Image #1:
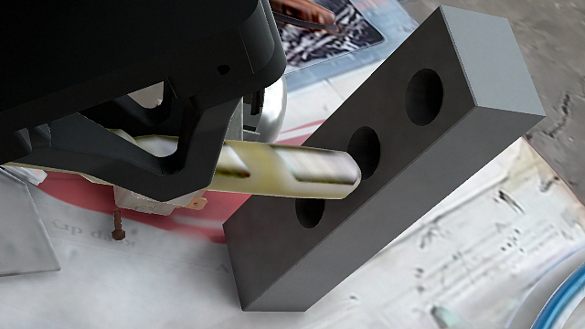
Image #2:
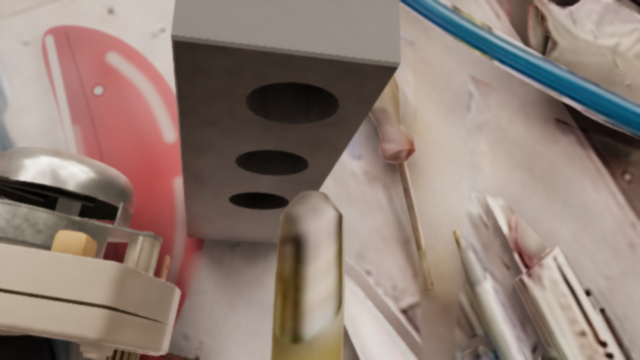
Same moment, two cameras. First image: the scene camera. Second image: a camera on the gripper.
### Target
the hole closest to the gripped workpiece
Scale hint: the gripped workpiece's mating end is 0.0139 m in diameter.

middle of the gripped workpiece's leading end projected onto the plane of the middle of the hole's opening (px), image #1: (373, 178)
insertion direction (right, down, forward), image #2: [0.02, -0.95, 0.32]
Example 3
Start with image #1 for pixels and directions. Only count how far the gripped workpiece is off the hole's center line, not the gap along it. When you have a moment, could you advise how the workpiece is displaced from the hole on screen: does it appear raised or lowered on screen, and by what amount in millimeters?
Lowered, 7 mm
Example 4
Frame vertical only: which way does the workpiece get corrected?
Toward the top
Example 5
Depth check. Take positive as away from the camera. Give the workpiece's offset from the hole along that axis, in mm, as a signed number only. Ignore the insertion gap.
-6
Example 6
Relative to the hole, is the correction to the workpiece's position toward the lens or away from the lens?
Away from the lens
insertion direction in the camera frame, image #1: [0.83, 0.08, 0.56]
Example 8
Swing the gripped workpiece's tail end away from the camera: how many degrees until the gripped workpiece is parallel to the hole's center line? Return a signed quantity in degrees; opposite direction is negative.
-1.5
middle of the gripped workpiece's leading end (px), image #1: (355, 176)
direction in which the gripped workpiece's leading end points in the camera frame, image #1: [0.84, 0.07, 0.54]
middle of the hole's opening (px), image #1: (363, 153)
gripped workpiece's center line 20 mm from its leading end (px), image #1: (297, 171)
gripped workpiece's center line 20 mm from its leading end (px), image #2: (309, 287)
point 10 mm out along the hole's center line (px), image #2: (269, 207)
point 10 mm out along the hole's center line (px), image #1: (336, 150)
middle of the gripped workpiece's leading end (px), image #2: (313, 194)
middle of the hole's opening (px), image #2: (272, 163)
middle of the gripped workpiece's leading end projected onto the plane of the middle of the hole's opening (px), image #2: (314, 165)
